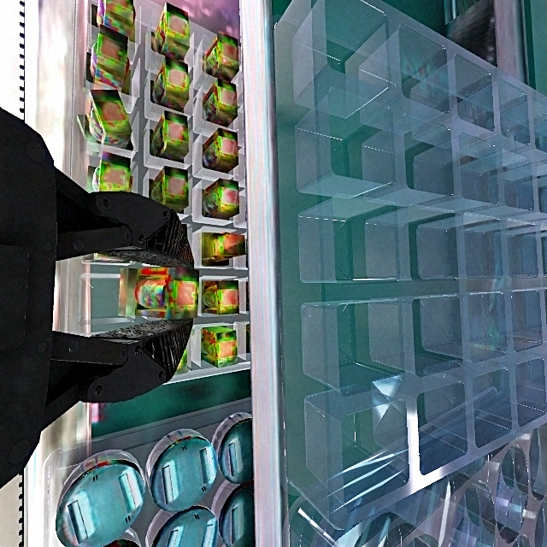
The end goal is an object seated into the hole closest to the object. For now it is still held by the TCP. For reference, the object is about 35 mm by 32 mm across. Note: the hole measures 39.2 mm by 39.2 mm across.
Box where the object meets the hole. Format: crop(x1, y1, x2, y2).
crop(60, 200, 240, 380)
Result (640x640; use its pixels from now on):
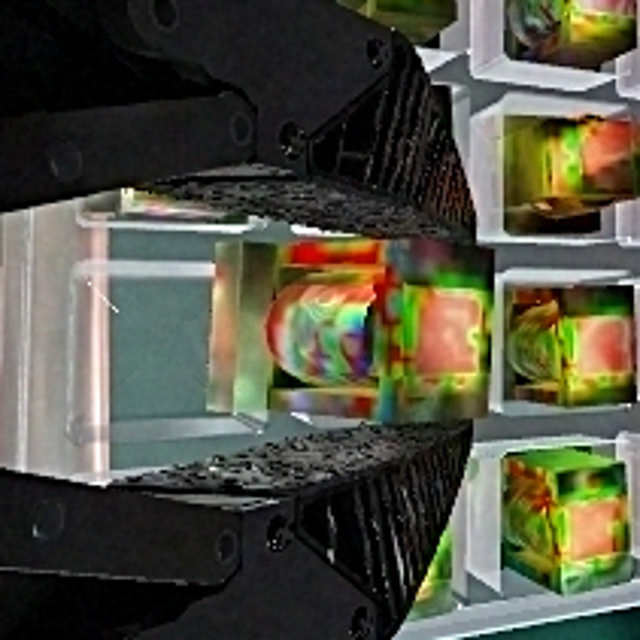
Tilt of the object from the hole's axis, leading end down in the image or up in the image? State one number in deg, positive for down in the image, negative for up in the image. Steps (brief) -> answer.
Leading end at (281, 326)
50 mm back along its center line: (443, 331)
If it were straight, that would be at (337, 328)
The difference has a component of 3.5 px down in the image
At about 5.74 px/mm, that's 3.5 / 5.74 = 0.6 mm
Its back end leans asin(0.6 / 50) = 1° that way, so its leading end points up in the image
Answer: -1
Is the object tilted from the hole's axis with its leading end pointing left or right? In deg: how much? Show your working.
Leading end at (281, 326)
50 mm back along its center line: (443, 331)
If it were straight, that would be at (337, 328)
The difference has a component of 112.0 px right
At about 5.86 px/mm, that's 112.0 / 5.86 = 19.1 mm
Its back end leans asin(19.1 / 50) = 22° that way, so its leading end points left
Answer: 22° left
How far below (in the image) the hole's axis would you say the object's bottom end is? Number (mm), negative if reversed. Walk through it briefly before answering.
Leading end at (281, 326), hole at (174, 350)
Gap along the axis ≈ 36.0 mm
Pushed straight in, it lands at (252, 326)
Its miss has a component of 23.8 px up in the image
Scale that way ≈ 4.34 px/mm
Offset = 23.8 / 4.34 = 5.5 mm
Answer: -5.5
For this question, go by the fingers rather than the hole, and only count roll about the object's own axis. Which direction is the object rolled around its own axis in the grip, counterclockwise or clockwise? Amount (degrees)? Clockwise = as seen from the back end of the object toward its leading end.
1° clockwise
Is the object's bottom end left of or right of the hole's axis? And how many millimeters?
16.1 mm right
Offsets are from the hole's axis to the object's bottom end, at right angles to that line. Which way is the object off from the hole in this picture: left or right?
right
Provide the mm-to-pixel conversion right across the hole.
5.0
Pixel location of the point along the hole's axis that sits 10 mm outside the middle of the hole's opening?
(178, 351)
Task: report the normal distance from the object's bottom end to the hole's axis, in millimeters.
17.0
